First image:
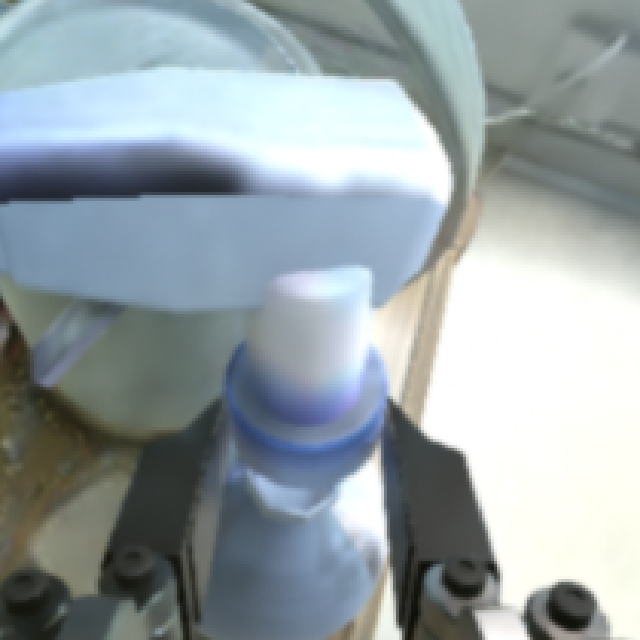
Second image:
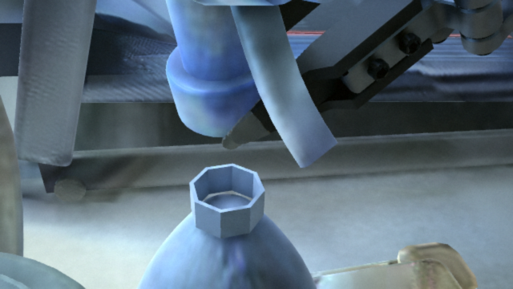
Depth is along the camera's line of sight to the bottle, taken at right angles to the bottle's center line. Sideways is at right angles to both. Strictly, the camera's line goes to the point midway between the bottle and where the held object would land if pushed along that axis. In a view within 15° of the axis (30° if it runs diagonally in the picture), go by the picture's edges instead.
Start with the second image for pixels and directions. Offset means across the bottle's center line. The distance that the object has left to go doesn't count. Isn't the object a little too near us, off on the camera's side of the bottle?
Yes

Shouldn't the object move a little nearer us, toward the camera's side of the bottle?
No

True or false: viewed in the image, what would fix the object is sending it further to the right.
False

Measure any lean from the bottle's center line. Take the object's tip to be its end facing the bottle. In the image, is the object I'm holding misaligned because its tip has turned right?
Yes

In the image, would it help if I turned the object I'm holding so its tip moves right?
No

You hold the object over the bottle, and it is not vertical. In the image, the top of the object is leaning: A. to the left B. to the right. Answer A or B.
A

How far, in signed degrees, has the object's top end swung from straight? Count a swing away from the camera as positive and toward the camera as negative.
-11°

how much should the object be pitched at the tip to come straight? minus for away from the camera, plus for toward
+11°

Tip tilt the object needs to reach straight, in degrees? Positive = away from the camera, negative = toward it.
-11°
